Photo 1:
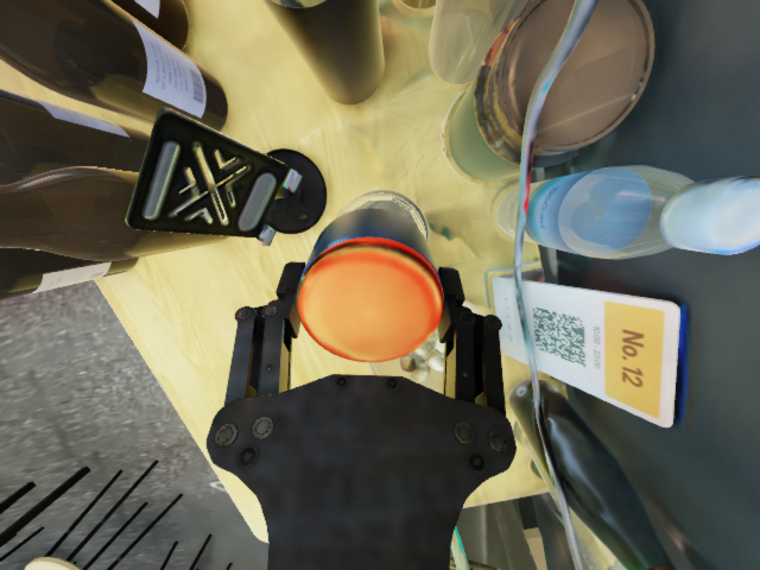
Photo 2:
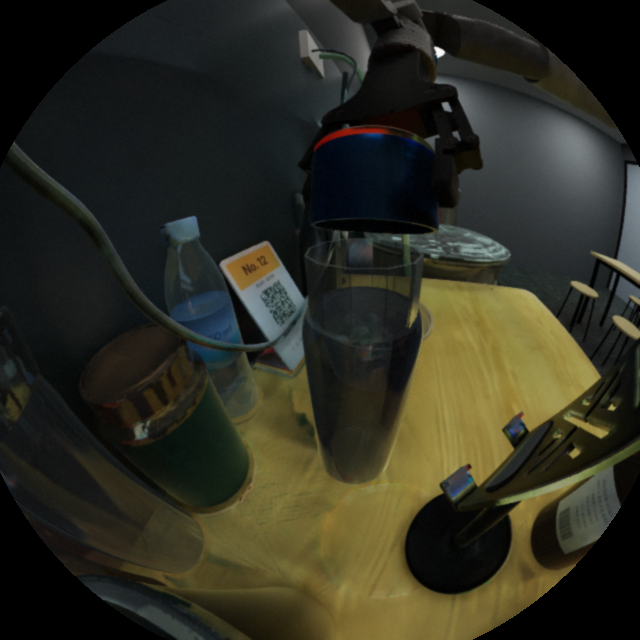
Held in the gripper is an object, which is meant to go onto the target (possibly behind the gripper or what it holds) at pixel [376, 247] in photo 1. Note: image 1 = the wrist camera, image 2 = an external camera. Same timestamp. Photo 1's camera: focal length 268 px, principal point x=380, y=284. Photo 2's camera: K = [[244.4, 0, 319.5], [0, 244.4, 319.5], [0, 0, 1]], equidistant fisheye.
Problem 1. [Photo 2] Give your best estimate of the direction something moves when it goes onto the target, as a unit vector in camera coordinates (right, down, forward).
[0.07, 0.86, 0.51]

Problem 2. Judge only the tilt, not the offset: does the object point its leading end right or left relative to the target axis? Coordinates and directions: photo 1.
Left

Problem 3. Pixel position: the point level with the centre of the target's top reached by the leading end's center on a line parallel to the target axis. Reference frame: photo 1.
x=374, y=262

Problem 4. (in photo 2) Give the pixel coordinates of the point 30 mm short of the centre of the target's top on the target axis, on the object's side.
x=362, y=186

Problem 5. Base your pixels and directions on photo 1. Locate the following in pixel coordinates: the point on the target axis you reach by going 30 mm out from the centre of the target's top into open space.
x=370, y=256

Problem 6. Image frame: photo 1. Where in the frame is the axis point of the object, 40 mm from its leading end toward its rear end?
x=370, y=311

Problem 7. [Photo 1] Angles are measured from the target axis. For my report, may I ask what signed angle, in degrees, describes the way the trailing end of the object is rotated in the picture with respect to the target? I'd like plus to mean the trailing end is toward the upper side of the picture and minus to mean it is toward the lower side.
-15°

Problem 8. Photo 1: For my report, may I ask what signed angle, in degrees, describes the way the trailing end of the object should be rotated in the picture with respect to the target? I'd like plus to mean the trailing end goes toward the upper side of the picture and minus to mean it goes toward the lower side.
+15°

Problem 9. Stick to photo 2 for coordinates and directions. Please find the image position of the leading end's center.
x=374, y=227

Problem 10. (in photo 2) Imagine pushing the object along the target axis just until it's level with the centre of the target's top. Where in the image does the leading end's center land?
x=374, y=246

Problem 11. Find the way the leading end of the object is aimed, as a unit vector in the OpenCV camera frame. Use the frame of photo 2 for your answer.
[-0.02, 0.96, 0.27]

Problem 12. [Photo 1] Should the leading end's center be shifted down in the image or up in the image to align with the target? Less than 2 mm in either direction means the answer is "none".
Up

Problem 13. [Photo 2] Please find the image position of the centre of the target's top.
x=363, y=250

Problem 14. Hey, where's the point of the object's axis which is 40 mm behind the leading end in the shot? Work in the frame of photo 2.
x=374, y=153

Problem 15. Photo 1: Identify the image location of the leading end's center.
x=372, y=266
